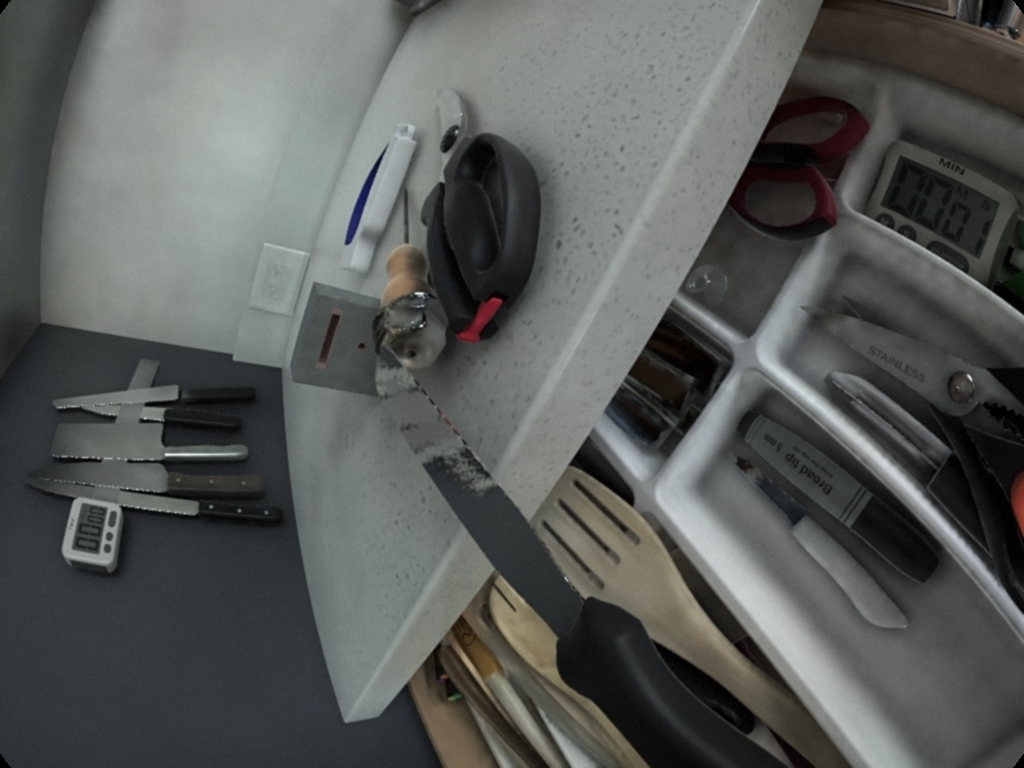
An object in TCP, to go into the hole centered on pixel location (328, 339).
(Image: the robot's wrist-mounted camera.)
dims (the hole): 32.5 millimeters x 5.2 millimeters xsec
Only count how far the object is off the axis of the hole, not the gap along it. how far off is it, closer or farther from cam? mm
closer, 3.6 mm
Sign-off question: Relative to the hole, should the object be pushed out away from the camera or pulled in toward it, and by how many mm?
Out away from the camera, 3.6 mm
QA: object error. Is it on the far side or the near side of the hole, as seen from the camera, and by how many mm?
Near side, 3.6 mm
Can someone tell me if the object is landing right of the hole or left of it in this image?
It's landing right of it.
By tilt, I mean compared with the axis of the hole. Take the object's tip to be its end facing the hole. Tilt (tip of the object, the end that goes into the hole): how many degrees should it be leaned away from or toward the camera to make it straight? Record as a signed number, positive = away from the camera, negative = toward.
7°
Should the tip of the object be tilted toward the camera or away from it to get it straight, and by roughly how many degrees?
Away from the camera, 7°
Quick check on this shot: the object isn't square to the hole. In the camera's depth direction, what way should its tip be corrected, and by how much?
Away from the camera, 7°
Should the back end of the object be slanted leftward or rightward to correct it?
It should be slanted leftward.
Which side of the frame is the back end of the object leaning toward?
Right
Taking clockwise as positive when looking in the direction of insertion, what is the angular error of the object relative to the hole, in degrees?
-12°
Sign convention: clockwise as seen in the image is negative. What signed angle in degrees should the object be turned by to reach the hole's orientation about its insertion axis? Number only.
-12
